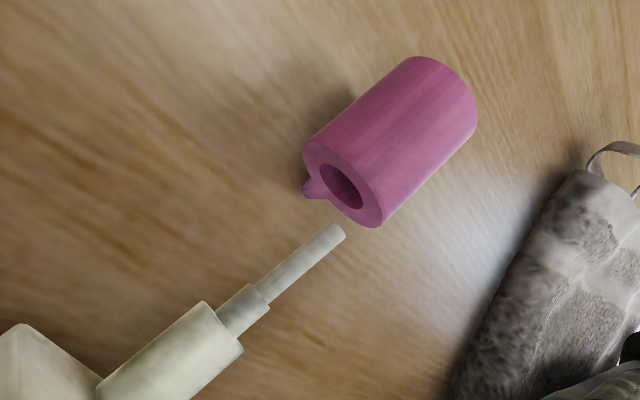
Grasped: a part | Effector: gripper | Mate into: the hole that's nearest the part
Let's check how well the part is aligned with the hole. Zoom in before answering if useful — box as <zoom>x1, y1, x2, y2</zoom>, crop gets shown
<zoom>150, 80, 470, 400</zoom>
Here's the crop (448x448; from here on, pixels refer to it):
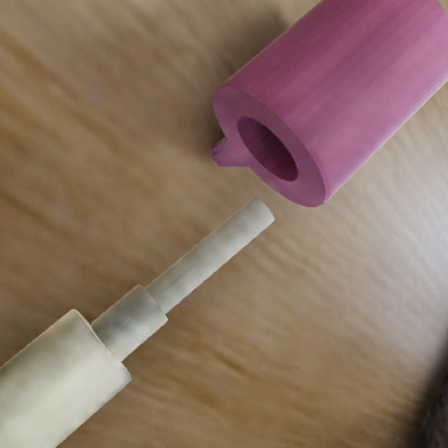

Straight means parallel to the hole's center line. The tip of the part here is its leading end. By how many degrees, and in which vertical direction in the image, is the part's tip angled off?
4° down

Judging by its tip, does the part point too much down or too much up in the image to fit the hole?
down

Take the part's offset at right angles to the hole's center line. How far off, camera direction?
0.9 mm too close to the camera.

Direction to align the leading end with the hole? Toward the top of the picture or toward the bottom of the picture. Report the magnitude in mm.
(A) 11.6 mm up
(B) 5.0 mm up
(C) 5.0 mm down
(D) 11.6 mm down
B

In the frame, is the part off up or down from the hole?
down

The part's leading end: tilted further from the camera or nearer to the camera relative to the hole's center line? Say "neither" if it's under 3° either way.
neither

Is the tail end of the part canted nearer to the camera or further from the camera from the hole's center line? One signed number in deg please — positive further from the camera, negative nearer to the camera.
1
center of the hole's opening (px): (266, 149)
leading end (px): (263, 209)
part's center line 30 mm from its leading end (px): (52, 385)
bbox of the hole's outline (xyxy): [237, 116, 298, 181]
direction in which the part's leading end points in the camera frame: [0.75, -0.60, 0.29]
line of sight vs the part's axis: 74°
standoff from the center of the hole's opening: 5.8 mm
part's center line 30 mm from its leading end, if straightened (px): (63, 400)
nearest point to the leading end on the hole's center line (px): (233, 180)
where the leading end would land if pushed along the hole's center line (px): (296, 177)
